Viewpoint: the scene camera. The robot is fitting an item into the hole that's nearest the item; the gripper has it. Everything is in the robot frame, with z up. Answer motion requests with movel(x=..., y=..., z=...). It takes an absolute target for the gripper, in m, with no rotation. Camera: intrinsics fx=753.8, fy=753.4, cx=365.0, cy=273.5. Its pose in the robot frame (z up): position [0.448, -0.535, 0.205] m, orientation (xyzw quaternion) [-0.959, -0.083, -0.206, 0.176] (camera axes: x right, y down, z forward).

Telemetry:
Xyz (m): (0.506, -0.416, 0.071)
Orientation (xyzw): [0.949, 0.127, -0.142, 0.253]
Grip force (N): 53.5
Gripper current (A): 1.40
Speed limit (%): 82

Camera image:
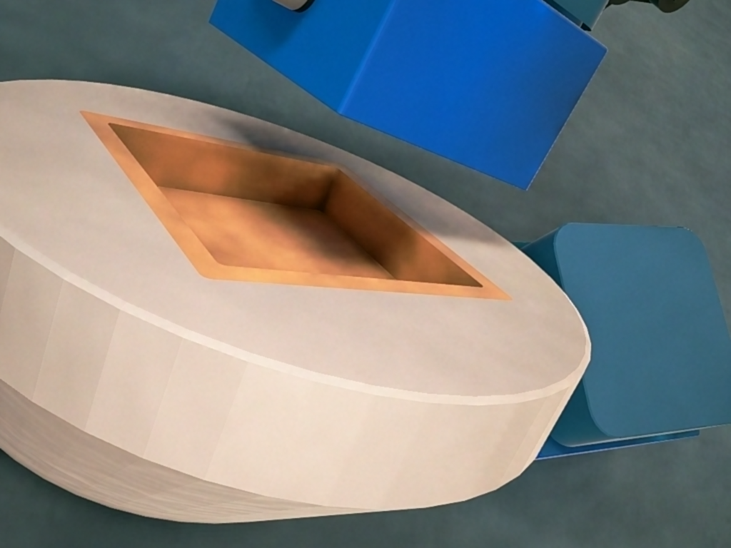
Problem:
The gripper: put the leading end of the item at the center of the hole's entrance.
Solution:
movel(x=0.490, y=-0.448, z=0.074)
